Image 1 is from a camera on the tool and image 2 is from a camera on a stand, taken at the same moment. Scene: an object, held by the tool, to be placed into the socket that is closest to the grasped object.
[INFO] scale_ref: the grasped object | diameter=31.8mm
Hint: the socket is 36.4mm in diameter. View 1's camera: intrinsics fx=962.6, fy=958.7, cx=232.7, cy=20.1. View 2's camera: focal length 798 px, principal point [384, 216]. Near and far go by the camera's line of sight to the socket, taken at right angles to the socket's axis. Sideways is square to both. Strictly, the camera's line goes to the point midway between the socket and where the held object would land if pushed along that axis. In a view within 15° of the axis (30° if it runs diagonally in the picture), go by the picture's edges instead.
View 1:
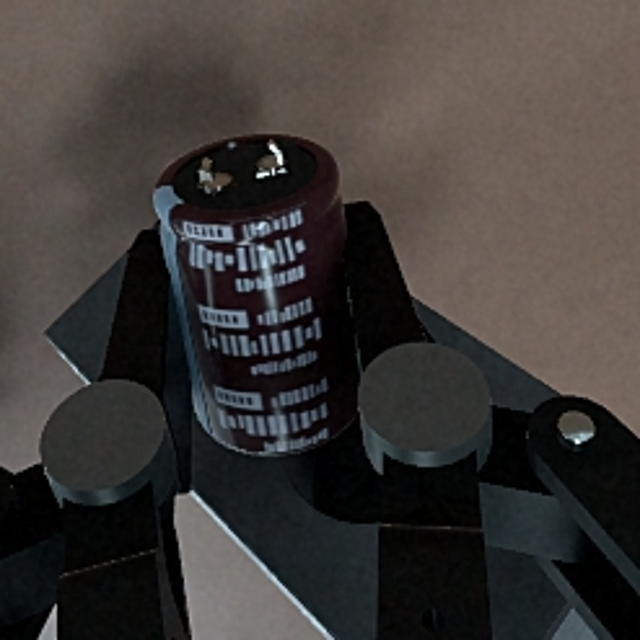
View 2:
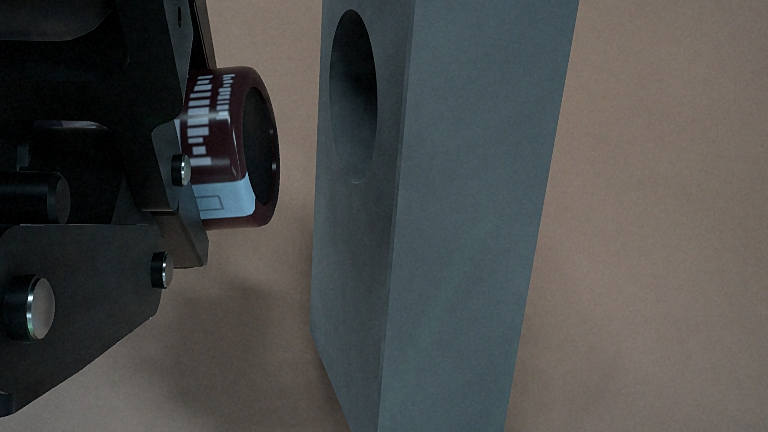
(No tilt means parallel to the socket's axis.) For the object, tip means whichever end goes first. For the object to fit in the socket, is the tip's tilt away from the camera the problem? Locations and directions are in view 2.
No
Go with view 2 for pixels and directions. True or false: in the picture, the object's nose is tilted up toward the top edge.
True
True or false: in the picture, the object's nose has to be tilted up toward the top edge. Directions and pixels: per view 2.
False
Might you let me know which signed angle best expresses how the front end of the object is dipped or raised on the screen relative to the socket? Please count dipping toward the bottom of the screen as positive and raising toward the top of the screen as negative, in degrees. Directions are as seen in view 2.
-3°
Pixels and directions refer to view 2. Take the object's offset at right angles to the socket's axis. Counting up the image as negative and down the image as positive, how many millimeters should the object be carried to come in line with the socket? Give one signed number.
-9.2 mm
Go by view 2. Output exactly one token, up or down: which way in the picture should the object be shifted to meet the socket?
up
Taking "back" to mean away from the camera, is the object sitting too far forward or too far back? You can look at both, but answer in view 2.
too far forward
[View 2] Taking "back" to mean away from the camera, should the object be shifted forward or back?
back
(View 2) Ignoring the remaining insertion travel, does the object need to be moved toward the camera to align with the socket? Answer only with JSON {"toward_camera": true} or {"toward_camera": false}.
{"toward_camera": false}
